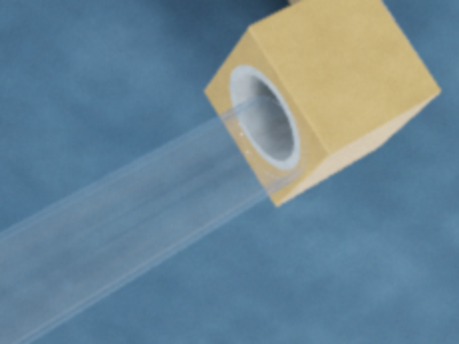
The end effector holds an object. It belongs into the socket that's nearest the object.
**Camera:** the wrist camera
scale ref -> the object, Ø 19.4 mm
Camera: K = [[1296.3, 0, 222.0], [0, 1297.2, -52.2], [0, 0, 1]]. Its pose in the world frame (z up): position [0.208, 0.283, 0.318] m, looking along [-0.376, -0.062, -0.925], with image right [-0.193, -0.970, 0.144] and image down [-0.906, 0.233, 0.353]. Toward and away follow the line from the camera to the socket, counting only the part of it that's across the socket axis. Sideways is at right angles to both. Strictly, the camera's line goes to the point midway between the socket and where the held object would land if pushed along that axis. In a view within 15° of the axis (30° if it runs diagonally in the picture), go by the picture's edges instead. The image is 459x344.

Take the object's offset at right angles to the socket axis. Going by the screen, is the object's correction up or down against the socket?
The correction is up on the screen.
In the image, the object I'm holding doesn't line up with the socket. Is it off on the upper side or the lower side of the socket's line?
lower
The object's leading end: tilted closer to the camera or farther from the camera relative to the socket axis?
farther
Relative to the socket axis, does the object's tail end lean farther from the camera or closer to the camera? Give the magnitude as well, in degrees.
closer, 13.8°
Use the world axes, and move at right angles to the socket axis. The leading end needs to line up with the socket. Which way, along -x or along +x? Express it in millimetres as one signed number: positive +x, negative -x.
-1
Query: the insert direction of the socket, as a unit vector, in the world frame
[0.00, -0.90, -0.45]
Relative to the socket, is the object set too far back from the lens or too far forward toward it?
Too far forward toward the lens, 9 mm.
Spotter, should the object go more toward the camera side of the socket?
No
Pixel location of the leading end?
[273, 138]
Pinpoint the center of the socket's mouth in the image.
[263, 117]
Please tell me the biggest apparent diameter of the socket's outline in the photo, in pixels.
96 px
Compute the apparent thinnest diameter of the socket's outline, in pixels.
42 px
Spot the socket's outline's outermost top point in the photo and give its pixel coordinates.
[241, 75]
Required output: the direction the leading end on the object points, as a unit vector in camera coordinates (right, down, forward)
[0.69, -0.28, 0.66]
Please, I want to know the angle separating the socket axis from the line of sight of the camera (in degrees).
63.8°
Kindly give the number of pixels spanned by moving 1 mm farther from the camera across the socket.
2.0
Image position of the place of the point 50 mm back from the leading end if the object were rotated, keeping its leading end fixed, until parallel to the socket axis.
[71, 250]
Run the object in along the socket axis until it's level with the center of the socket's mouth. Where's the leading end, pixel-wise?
[291, 128]
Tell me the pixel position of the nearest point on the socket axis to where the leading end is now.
[247, 126]
